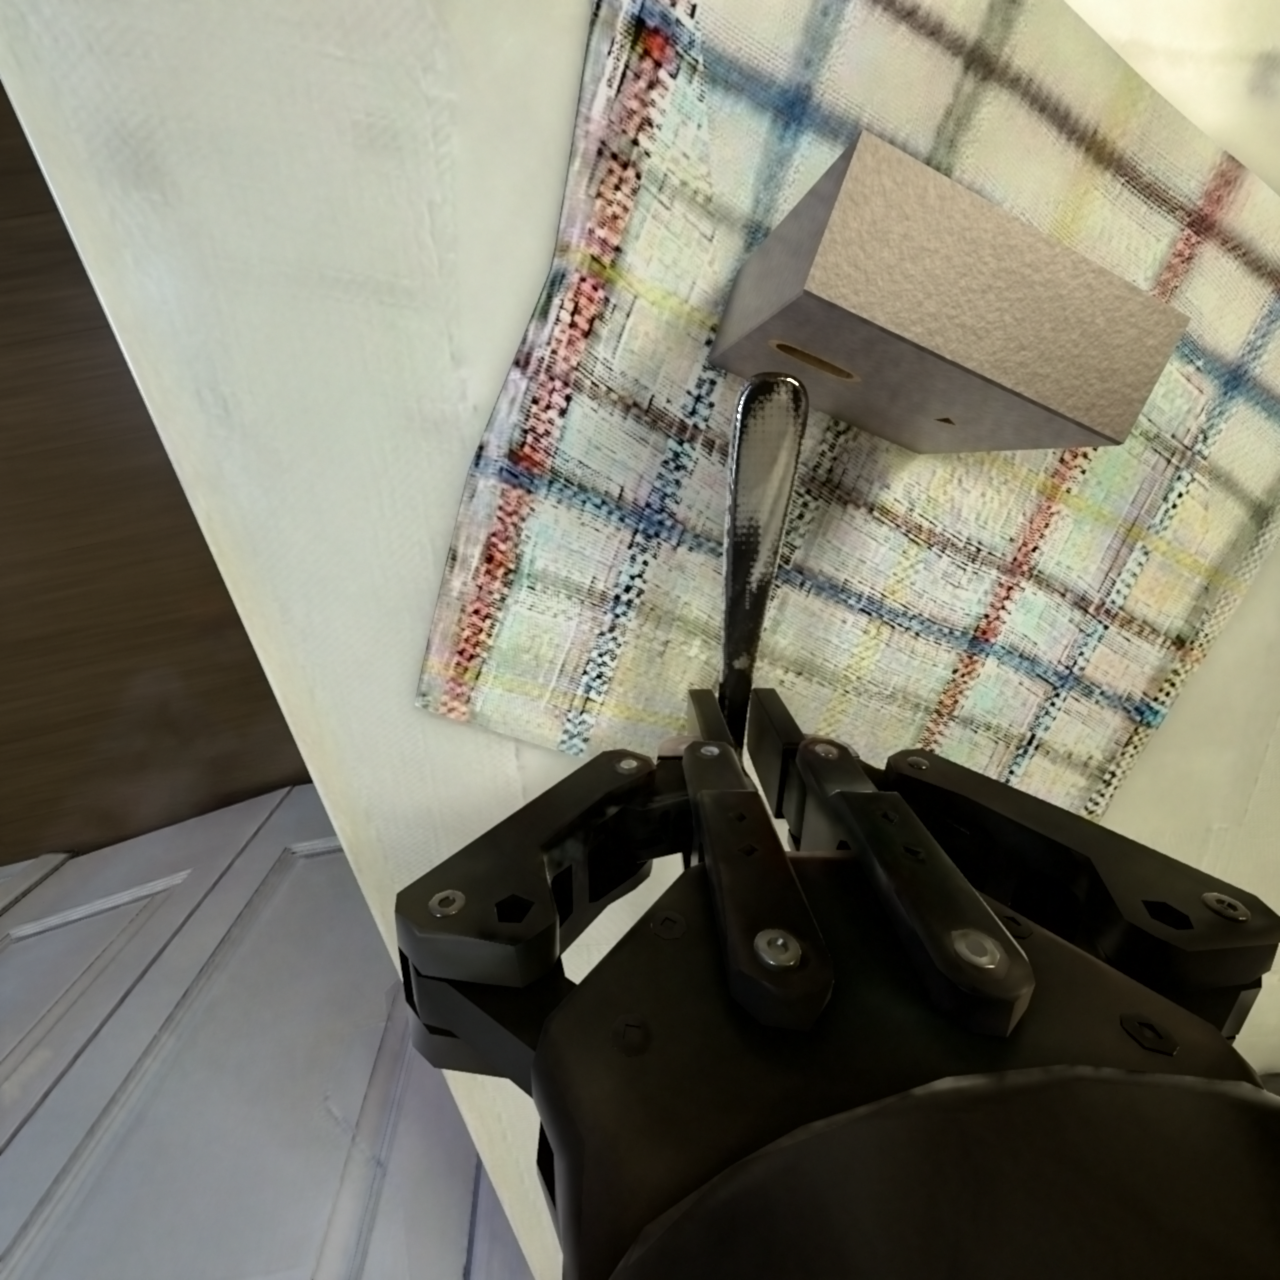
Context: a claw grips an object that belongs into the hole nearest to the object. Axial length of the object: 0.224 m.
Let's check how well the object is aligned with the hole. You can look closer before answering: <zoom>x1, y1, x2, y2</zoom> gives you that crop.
<zoom>570, 270, 930, 630</zoom>
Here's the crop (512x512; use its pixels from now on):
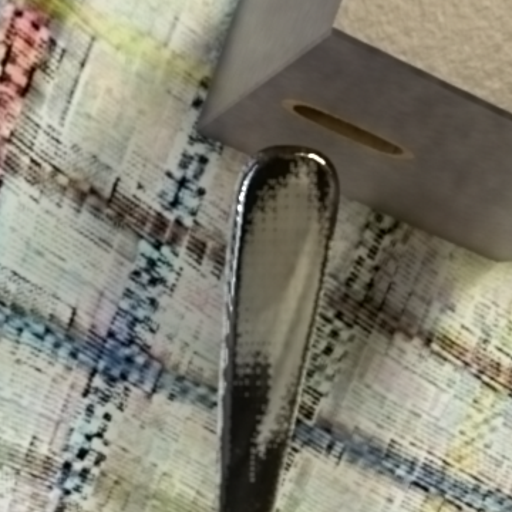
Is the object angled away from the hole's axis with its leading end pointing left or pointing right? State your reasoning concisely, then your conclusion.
Leading end at (293, 145)
50 mm back along its center line: (255, 430)
If it were straight, that would be at (190, 422)
The difference has a component of 64.7 px right
At about 5.29 px/mm, that's 64.7 / 5.29 = 12.2 mm
Its rear end leans asin(12.2 / 50) = 14° that way, so its leading end points left
Final answer: left
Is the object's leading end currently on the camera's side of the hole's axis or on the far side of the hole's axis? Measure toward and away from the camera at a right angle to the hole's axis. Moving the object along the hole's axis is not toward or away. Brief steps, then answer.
Leading end at (293, 145), hole at (348, 130)
Gap along the axis ≈ 4.0 mm
Pushed straight in, it lands at (303, 120)
Its miss has a component of 4.2 px away from the camera
Scale that way ≈ 1.97 px/mm
Offset = 4.2 / 1.97 = 2.1 mm
Final answer: far side
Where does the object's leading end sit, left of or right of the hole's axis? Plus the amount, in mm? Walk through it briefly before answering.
Leading end at (293, 145), hole at (348, 130)
Gap along the axis ≈ 4.0 mm
Pushed straight in, it lands at (303, 120)
Its miss has a component of 45.8 px left
Scale that way ≈ 6.0 px/mm
Offset = 45.8 / 6.0 = 7.6 mm
Final answer: left, 7.6 mm
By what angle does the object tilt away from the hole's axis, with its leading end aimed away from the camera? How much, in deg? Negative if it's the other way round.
-10
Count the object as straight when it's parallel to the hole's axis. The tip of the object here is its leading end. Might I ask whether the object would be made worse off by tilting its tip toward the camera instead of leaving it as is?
Yes
